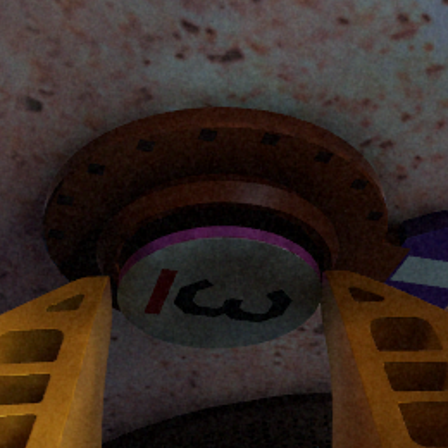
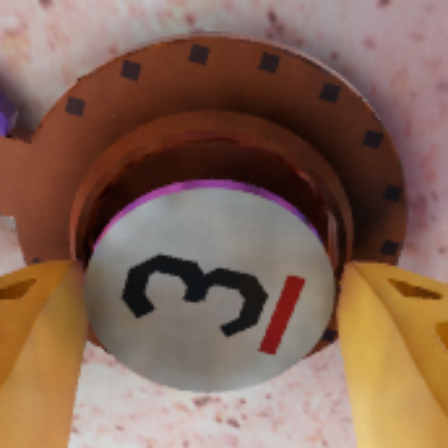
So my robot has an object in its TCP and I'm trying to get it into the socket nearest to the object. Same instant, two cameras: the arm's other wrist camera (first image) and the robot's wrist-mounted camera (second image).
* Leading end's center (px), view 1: (220, 284)
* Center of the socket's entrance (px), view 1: (219, 271)
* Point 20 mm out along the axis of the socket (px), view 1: (221, 360)
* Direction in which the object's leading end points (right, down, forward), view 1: [-0.07, -0.76, 0.65]
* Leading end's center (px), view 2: (210, 286)
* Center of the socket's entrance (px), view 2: (211, 254)
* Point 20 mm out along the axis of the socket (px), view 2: (209, 337)
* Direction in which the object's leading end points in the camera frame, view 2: [-0.02, -0.37, 0.93]
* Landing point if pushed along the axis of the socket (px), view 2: (210, 268)
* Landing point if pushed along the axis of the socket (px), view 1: (220, 264)
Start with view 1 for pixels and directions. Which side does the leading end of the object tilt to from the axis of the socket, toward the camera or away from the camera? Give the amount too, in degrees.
Away, 0.4°
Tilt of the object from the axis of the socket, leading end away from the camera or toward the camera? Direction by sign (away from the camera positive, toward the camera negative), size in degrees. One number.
0.4
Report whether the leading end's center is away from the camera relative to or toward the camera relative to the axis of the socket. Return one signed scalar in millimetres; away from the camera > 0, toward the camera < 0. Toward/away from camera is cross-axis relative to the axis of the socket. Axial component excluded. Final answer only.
-2.8
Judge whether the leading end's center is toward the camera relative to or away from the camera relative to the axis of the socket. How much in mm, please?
Toward, 2.8 mm
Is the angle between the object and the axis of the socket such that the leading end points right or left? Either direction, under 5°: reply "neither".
neither
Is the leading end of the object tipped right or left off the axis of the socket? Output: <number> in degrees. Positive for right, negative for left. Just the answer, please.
0.6
